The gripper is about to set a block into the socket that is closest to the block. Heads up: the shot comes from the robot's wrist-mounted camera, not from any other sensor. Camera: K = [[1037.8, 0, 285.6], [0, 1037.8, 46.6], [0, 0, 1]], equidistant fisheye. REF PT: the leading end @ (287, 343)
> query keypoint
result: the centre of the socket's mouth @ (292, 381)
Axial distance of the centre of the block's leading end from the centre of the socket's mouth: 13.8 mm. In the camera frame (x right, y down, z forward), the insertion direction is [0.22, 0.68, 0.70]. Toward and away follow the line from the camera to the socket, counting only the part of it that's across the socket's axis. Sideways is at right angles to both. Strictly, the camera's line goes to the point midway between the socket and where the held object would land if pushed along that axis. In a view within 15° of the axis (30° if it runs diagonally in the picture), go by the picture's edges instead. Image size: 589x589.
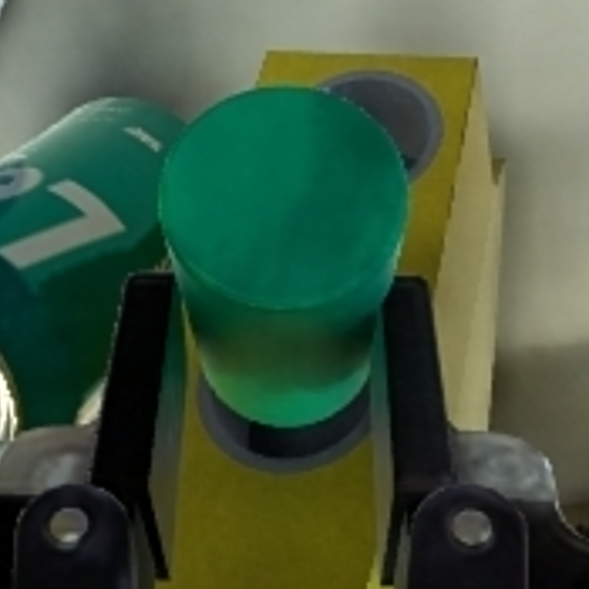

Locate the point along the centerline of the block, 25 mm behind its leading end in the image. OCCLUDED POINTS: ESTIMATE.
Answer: (285, 292)
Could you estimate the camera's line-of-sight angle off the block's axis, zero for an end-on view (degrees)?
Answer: 18
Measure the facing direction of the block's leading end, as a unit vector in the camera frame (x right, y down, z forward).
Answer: [0.01, 0.56, 0.83]
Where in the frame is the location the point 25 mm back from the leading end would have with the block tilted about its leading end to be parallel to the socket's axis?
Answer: (250, 267)
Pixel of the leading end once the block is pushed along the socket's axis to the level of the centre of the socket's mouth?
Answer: (304, 378)
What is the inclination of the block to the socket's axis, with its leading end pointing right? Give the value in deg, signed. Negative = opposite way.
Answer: -7
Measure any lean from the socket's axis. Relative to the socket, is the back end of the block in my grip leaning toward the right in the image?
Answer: Yes
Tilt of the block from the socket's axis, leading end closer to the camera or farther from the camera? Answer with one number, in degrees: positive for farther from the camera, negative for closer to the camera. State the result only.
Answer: +14
